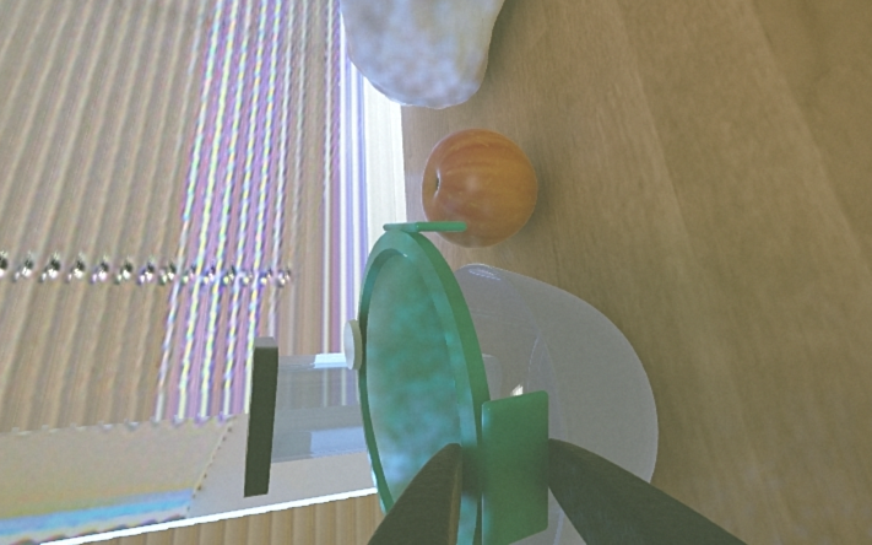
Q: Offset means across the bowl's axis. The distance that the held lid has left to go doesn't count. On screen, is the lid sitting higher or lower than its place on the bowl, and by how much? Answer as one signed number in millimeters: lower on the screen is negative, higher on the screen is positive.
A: +13.9 mm

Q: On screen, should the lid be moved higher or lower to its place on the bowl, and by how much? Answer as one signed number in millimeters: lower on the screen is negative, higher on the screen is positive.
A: -13.9 mm

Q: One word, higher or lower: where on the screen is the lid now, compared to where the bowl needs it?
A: higher

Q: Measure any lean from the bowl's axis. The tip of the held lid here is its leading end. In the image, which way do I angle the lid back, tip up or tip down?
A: Tip down

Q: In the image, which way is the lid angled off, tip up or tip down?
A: Tip up
